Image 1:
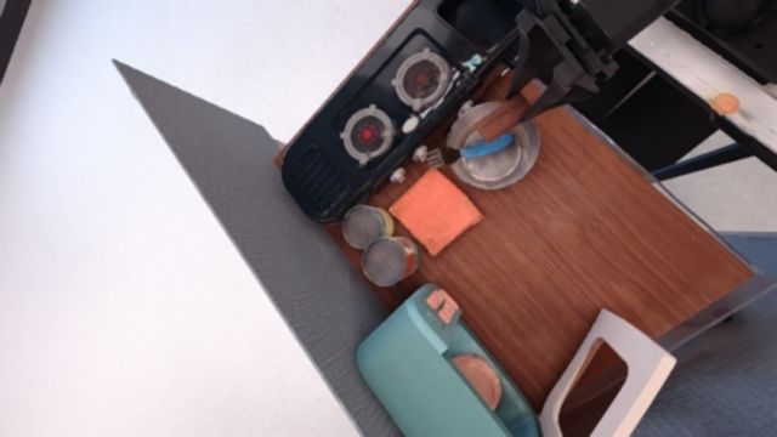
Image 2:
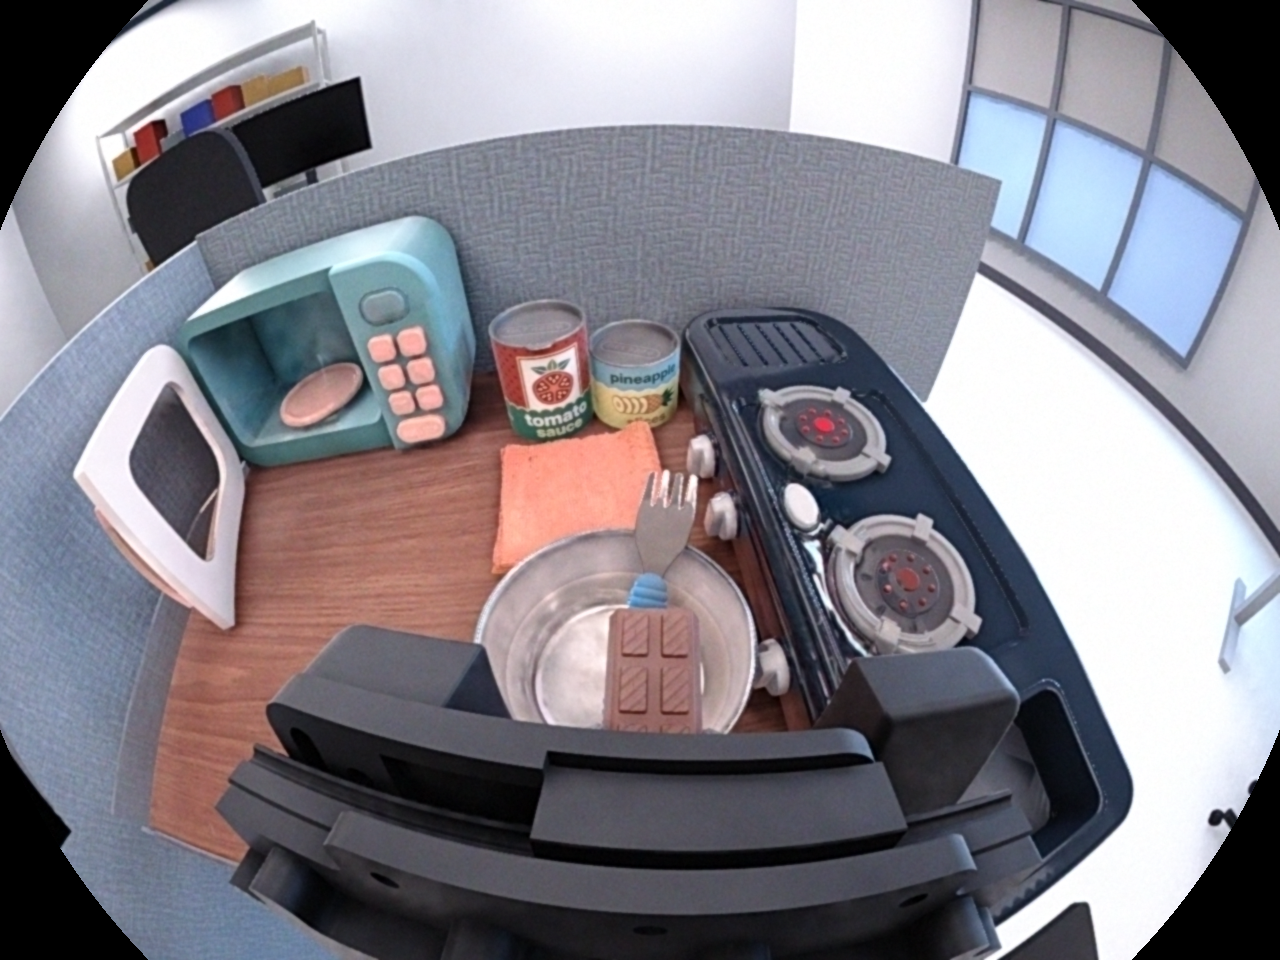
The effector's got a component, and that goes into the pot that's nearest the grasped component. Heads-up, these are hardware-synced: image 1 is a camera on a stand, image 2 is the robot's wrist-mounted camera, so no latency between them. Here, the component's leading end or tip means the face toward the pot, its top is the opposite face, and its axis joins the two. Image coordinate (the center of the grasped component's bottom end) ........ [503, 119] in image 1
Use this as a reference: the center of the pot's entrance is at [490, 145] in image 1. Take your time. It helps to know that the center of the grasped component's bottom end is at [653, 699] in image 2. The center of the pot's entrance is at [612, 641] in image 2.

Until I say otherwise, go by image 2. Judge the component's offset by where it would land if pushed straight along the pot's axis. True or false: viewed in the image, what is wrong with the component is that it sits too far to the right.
True

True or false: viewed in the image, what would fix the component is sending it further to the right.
False

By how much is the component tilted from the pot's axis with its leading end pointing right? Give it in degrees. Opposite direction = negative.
-1.4

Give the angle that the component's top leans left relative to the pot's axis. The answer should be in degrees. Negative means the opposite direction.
-1.4

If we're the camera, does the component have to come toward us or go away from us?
away from us

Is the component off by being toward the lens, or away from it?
Toward the lens, 30 mm.

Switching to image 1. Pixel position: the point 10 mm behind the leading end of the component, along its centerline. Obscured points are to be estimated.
[503, 116]

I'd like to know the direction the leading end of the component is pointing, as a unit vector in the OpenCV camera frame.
[0.32, 0.06, 0.94]

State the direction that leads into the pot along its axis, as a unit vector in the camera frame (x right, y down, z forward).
[0.32, 0.03, 0.95]

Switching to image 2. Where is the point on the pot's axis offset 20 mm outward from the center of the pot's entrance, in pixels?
[609, 620]

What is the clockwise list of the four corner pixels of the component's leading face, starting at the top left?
[609, 615], [698, 617], [703, 790], [599, 788]

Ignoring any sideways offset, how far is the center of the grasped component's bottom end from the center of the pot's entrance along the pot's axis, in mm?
13 mm

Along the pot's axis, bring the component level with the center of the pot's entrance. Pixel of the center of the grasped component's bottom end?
[652, 708]

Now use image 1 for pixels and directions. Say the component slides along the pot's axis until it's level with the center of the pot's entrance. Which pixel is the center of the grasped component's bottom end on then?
[502, 122]

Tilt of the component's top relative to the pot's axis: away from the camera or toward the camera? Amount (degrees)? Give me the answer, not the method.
away, 1.4°
